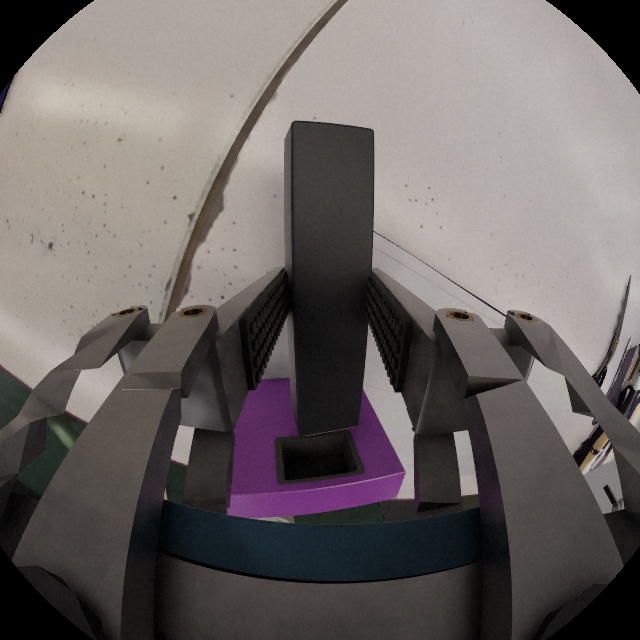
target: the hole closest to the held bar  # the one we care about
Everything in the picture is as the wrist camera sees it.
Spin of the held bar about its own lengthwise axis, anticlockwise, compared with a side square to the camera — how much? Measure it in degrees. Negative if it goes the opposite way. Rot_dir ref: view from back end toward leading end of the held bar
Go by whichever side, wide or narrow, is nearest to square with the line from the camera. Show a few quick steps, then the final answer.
Across its leading end, its midline runs from (295, 422) to (351, 413)
Square to the camera, that would run from (294, 417) to (353, 418)
So it's rolled about 16° anticlockwise
Answer: +16
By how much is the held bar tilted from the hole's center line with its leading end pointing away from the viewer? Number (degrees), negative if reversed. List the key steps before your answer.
Leading end at (324, 418)
50 mm back along its center line: (325, 343)
If it were straight, that would be at (324, 343)
The difference has a component of 0.5 px away from the viewer
At about 0.89 px/mm, that's 0.5 / 0.89 = 0.6 mm
Its back end leans asin(0.6 / 50) = 1° that way, so its leading end points toward the viewer
Answer: -1
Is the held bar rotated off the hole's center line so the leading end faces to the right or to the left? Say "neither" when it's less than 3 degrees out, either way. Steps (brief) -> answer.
Leading end at (324, 418)
50 mm back along its center line: (325, 343)
If it were straight, that would be at (324, 343)
The difference has a component of 0.9 px to the right
At about 1.99 px/mm, that's 0.9 / 1.99 = 0.5 mm
Its back end leans asin(0.5 / 50) = 1° that way, so its leading end points to the left
Answer: neither
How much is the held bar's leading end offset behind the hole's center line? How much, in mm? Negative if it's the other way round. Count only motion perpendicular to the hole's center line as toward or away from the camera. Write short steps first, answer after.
Leading end at (324, 418), hole at (317, 455)
Gap along the axis ≈ 12.6 mm
Pushed straight in, it lands at (324, 432)
Its miss has a component of 22.7 px away from the viewer
Scale that way ≈ 1.2 px/mm
Offset = 22.7 / 1.2 = 18.9 mm
Answer: +18.9
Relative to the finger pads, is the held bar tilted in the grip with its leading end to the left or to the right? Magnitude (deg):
0 degrees
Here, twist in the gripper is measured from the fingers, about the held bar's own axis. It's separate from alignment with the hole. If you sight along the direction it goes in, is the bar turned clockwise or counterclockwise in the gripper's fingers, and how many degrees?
Counterclockwise, 16 degrees
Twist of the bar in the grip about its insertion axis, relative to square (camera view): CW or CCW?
CCW
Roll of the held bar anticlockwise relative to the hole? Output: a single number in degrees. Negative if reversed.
+5
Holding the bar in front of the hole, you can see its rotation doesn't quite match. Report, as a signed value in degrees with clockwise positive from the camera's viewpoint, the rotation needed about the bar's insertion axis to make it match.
+5 degrees
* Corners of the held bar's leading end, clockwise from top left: (291, 409), (345, 401), (359, 426), (299, 437)
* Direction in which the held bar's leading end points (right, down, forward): [0.00, 0.93, 0.36]
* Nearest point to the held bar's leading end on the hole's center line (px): (316, 441)
